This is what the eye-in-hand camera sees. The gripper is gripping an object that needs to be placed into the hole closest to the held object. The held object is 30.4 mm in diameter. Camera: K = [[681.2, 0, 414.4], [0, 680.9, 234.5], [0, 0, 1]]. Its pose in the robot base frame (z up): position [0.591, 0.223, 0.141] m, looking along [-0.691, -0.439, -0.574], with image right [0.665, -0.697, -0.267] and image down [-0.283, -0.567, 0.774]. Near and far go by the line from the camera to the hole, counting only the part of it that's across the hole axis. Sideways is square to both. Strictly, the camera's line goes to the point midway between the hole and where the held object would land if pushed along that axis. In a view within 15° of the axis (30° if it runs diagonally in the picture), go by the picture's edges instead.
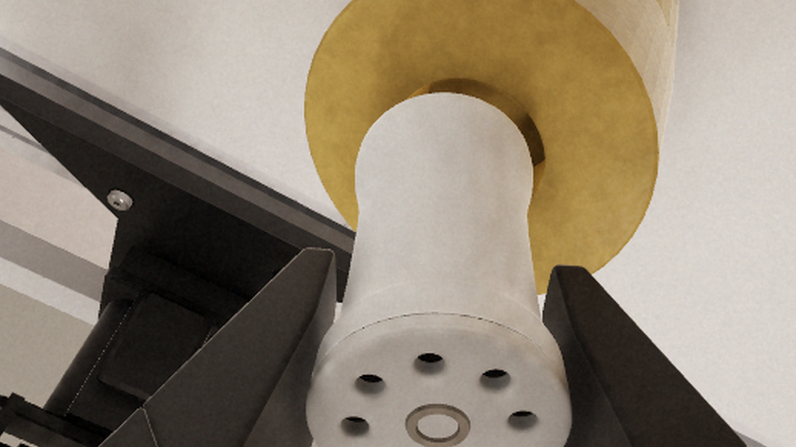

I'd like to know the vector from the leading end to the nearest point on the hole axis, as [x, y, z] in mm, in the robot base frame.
[-2.3, -2.7, 1.1]

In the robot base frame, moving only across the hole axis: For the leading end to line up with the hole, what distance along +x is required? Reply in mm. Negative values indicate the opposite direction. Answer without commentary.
-2.3

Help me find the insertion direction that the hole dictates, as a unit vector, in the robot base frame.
[-0.14, -0.28, -0.95]

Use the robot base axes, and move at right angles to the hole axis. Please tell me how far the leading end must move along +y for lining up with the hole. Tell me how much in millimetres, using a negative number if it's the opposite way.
-2.7

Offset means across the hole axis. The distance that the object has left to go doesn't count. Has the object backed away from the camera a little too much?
No

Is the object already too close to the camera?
Yes

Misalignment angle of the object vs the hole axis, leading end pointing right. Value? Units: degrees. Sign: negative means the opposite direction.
-16

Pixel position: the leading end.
[443, 169]

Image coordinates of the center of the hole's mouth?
[465, 154]

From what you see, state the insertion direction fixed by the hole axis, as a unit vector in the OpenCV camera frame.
[0.36, -0.54, 0.76]

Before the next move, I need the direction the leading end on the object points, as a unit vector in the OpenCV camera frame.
[0.05, -0.59, 0.81]

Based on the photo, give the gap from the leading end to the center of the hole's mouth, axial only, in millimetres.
13.1 mm

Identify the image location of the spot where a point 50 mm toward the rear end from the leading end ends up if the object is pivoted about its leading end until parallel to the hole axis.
[308, 363]

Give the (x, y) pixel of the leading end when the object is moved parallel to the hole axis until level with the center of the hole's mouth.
[466, 137]
